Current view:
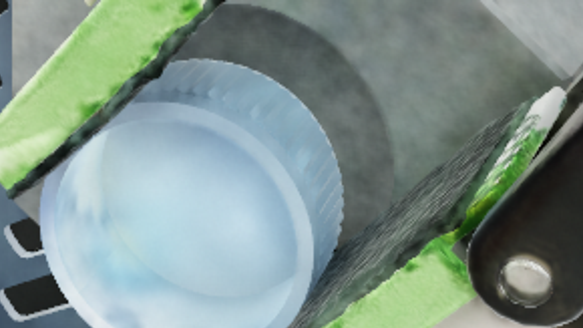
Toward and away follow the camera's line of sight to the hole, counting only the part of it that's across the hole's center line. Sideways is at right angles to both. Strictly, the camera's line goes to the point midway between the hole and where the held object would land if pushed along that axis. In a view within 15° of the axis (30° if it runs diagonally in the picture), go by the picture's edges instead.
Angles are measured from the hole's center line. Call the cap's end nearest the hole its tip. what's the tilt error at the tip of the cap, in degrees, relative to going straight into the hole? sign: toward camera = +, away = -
-12°
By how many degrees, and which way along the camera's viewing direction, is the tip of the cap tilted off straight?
12° away from the camera
